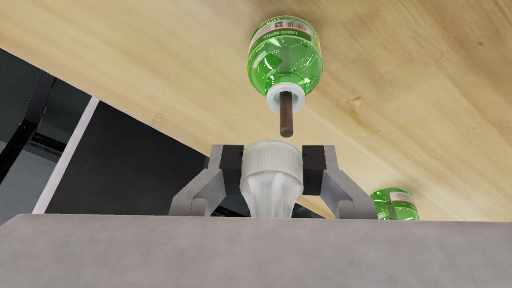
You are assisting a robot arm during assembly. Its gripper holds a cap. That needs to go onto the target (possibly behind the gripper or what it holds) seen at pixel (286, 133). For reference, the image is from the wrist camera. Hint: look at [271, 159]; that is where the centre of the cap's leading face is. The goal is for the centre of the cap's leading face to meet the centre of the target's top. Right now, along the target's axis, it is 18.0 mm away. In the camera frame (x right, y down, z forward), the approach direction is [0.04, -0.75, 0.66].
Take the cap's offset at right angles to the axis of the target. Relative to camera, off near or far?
Near

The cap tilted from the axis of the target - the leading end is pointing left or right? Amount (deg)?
0°
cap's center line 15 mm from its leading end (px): [271, 185]
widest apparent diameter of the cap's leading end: 62 px
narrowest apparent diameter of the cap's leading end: 39 px
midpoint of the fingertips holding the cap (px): [273, 152]
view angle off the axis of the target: 47°
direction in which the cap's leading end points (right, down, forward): [0.04, -0.75, 0.67]
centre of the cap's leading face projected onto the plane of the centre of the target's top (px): [272, 131]
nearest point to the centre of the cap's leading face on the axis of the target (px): [287, 161]
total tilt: 1°
